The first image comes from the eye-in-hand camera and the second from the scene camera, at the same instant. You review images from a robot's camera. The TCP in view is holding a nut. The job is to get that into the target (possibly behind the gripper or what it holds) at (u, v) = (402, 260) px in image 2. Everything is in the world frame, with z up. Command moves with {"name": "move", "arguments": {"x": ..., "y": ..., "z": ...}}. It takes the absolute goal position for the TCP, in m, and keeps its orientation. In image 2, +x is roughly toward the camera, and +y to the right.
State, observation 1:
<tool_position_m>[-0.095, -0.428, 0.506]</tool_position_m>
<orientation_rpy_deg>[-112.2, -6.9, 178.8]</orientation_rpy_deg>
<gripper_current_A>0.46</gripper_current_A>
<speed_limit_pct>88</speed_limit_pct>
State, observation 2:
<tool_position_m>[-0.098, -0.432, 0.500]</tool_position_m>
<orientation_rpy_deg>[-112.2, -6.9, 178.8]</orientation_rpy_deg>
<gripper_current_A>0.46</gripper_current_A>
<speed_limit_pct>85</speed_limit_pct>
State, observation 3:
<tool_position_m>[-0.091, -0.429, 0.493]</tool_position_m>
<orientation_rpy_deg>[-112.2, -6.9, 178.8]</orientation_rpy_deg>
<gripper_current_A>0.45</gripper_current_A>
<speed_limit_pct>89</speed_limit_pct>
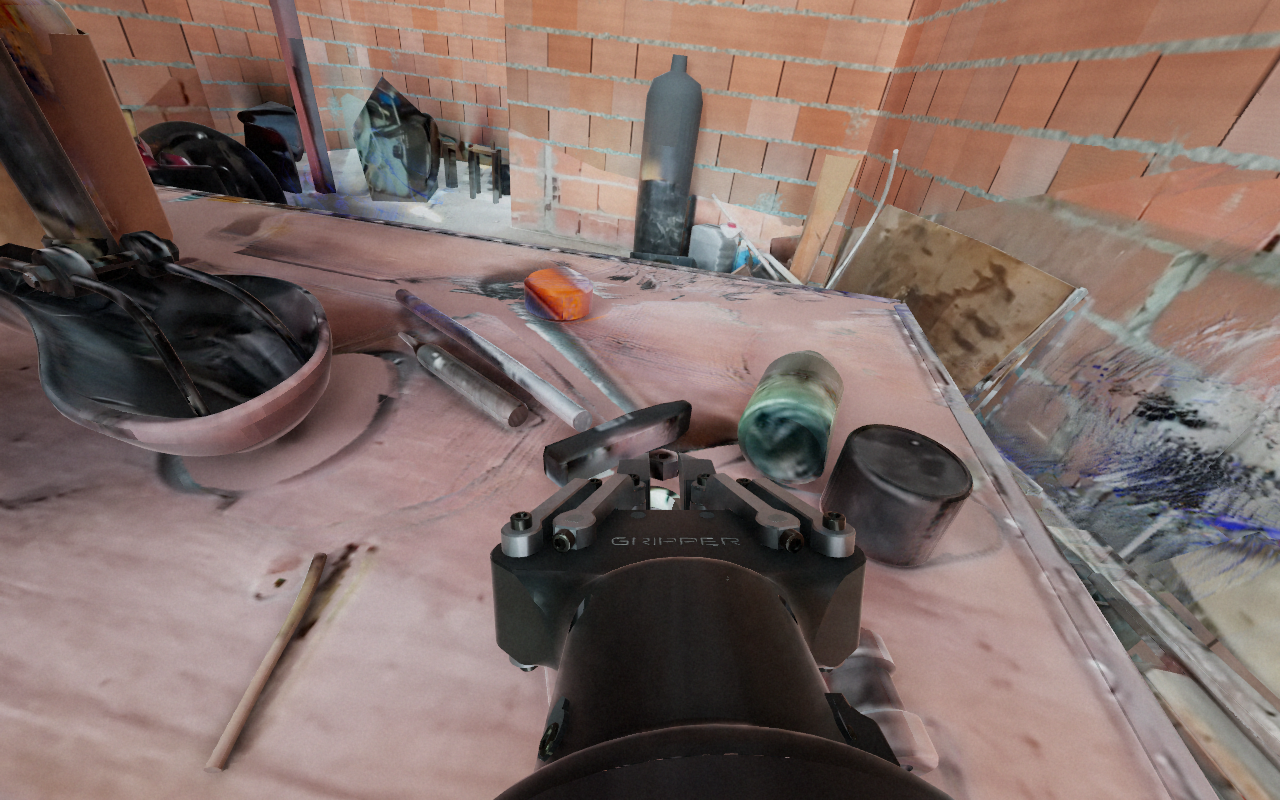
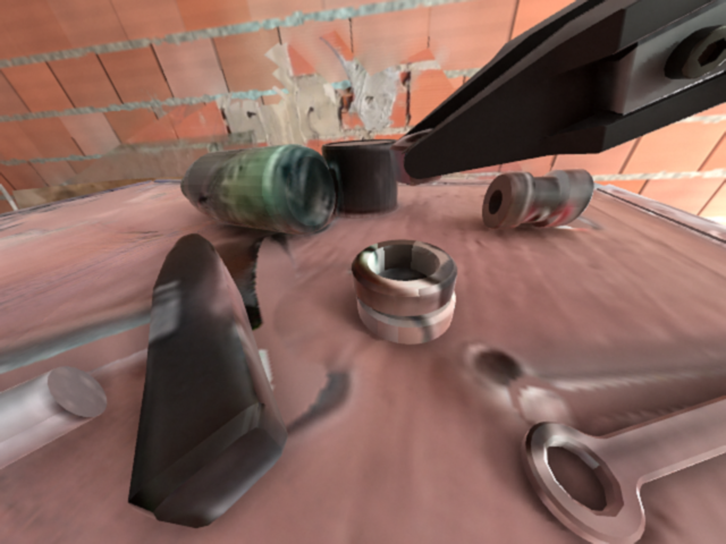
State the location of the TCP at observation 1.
[-0.095, -0.428, 0.506]
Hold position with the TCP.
{"name": "move", "arguments": {"x": -0.091, "y": -0.429, "z": 0.493}}
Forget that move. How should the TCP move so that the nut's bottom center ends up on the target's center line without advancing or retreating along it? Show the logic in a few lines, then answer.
Now at [-0.091, -0.429, 0.493]
Move by [0.000, -0.005, 0.000]
x: -0.091 + 0.000 = -0.091
y: -0.429 - 0.005 = -0.434
z: 0.493 + 0.000 = 0.493
Answer: {"name": "move", "arguments": {"x": -0.091, "y": -0.434, "z": 0.493}}
